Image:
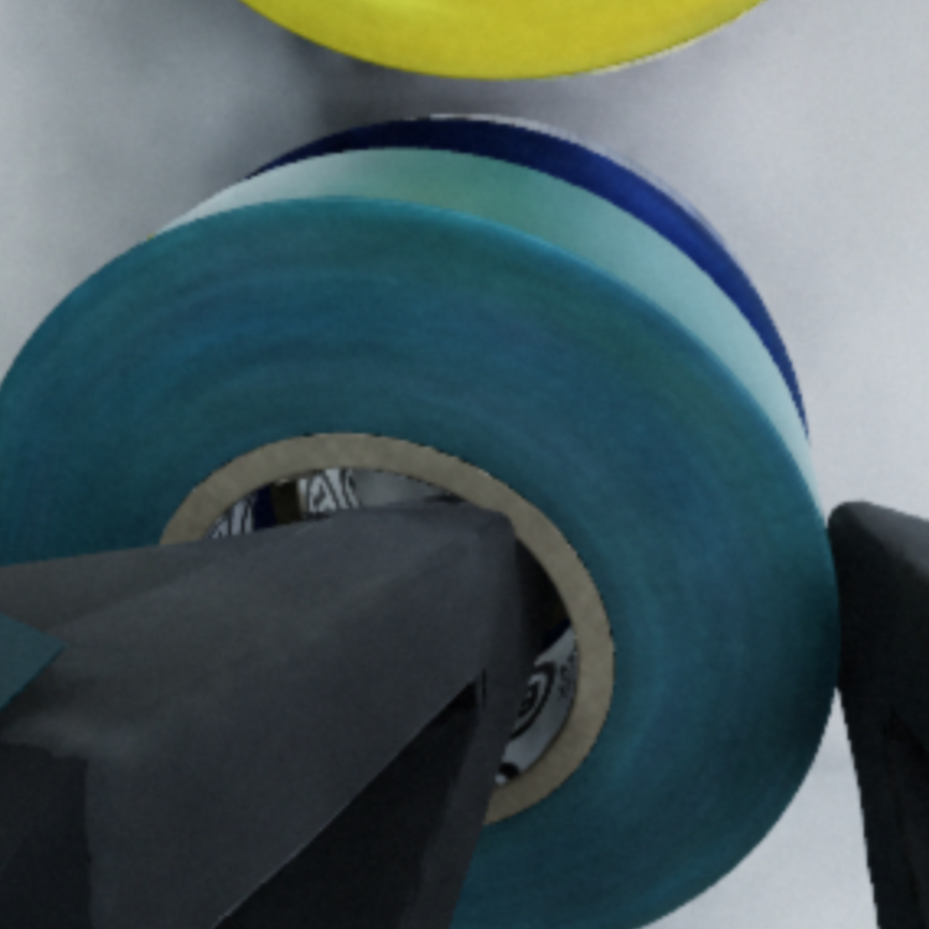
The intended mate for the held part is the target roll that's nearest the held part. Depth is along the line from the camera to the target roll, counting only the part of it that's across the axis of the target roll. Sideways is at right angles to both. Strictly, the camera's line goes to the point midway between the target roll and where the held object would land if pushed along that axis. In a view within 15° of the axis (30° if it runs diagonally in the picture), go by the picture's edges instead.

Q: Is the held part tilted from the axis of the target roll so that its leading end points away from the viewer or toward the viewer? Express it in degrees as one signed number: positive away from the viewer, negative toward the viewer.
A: -7.7
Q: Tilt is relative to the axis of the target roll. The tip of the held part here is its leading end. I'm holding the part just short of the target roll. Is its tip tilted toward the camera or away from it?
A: Toward the camera.
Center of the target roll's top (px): [443, 490]
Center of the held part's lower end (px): [419, 542]
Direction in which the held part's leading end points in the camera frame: [0.09, -0.35, 0.93]
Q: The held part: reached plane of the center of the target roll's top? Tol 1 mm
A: No
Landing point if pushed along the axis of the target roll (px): [446, 491]
